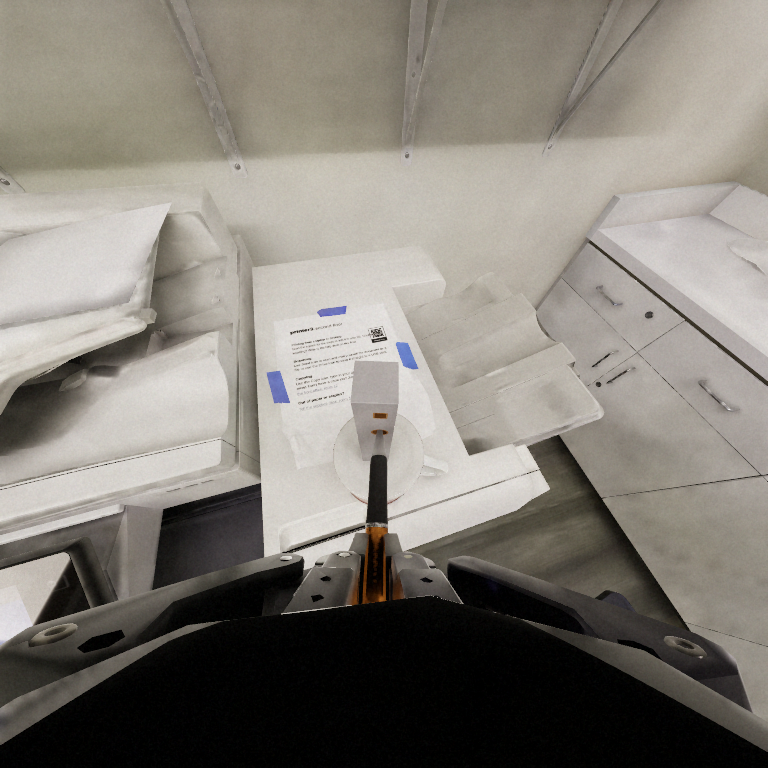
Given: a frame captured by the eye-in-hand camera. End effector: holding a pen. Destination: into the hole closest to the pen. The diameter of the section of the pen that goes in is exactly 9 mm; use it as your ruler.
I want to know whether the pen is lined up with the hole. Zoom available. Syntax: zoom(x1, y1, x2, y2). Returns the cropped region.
zoom(340, 370, 440, 470)
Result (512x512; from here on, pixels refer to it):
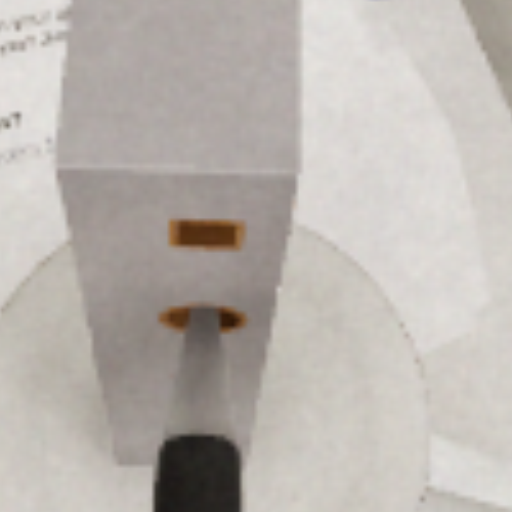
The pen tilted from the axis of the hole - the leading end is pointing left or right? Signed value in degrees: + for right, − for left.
0
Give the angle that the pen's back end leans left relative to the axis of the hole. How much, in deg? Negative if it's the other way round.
0
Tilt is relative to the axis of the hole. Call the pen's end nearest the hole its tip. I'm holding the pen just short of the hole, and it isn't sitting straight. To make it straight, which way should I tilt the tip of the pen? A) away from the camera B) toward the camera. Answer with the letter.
B
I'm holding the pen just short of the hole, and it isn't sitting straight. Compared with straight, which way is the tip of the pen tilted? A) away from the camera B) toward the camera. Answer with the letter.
A
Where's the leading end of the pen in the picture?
[203, 310]
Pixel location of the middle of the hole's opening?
[203, 319]
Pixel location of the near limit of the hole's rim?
[203, 307]
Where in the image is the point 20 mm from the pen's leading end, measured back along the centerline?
[198, 463]
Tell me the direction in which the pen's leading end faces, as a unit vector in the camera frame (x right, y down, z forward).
[0.02, -0.80, 0.60]
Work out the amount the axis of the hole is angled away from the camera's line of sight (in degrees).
71°
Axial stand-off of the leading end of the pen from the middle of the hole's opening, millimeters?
0.3 mm
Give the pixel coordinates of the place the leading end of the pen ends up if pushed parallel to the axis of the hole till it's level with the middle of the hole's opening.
[203, 308]
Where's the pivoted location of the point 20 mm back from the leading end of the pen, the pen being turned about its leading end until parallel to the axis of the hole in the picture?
[198, 468]
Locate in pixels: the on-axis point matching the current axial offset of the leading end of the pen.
[203, 321]
